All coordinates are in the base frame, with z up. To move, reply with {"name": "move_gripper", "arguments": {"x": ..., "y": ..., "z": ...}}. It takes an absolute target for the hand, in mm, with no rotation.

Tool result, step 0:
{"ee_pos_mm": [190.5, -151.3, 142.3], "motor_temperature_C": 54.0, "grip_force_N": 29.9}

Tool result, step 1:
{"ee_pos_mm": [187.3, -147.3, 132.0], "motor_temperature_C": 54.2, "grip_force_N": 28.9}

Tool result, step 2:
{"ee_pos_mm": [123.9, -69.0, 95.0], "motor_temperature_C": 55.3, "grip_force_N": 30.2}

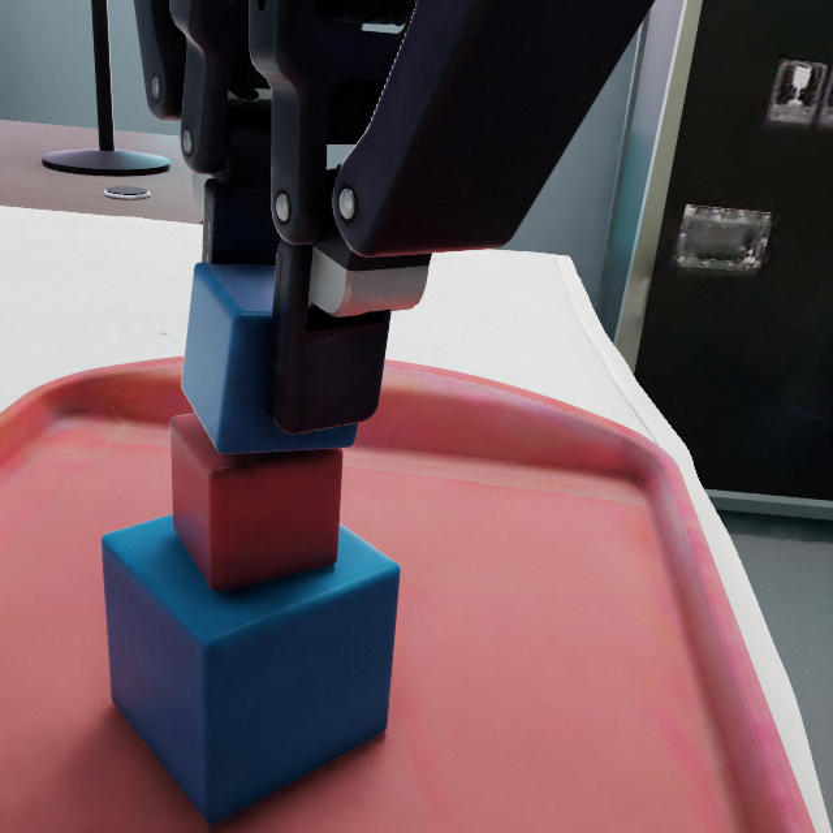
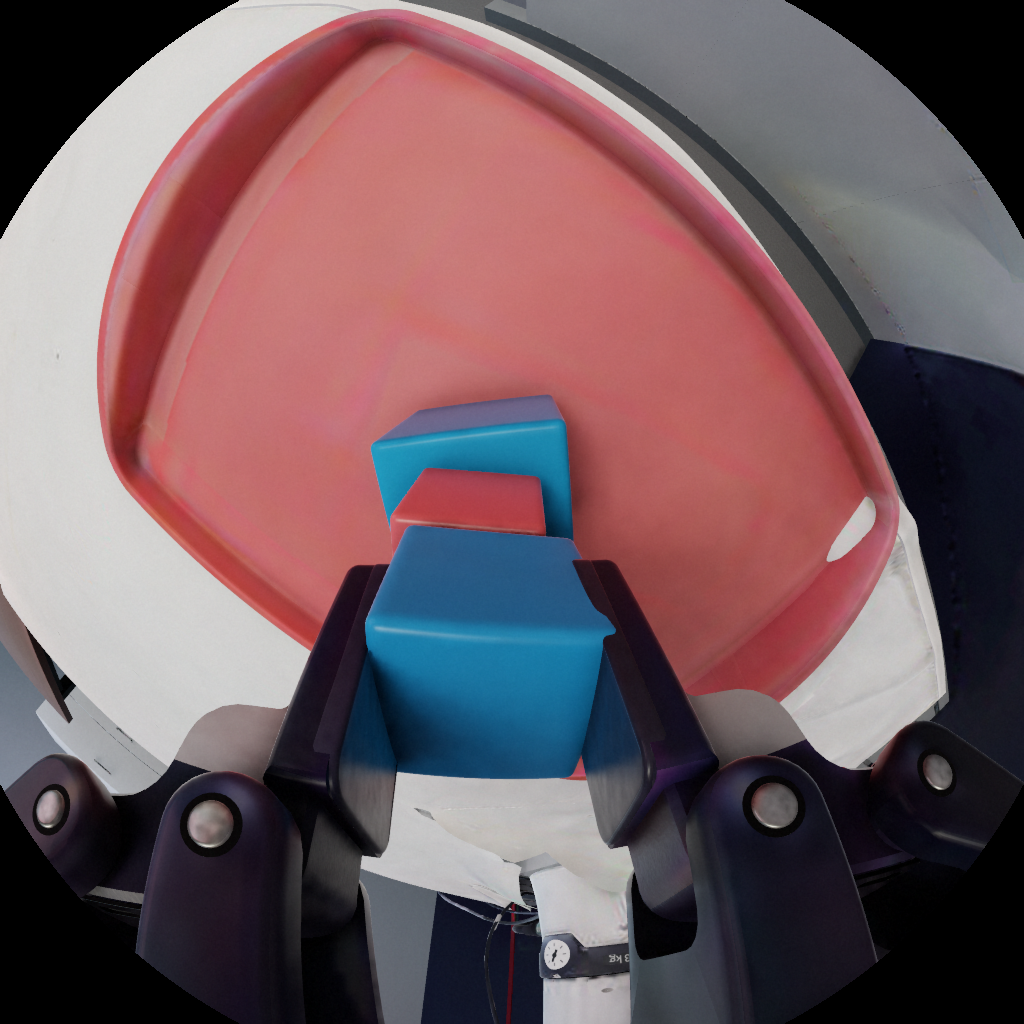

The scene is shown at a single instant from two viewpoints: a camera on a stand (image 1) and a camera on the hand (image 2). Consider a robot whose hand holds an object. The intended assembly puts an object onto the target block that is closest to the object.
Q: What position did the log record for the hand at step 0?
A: [190.5, -151.3, 142.3]

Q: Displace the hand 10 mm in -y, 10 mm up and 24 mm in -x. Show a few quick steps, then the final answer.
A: Now at [123.9, -69.0, 95.0]
Move by [-24.0, -10.0, 10.0]
x: 123.9 - 24.0 = 99.9
y: -69.0 - 10.0 = -79.0
z: 95.0 + 10.0 = 105.0
Answer: {"name": "move_gripper", "arguments": {"x": 99.9, "y": -79.0, "z": 105.0}}

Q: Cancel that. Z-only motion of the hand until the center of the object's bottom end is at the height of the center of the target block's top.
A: {"name": "move_gripper", "arguments": {"x": 123.9, "y": -69.0, "z": 90.5}}

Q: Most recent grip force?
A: 30.2 N
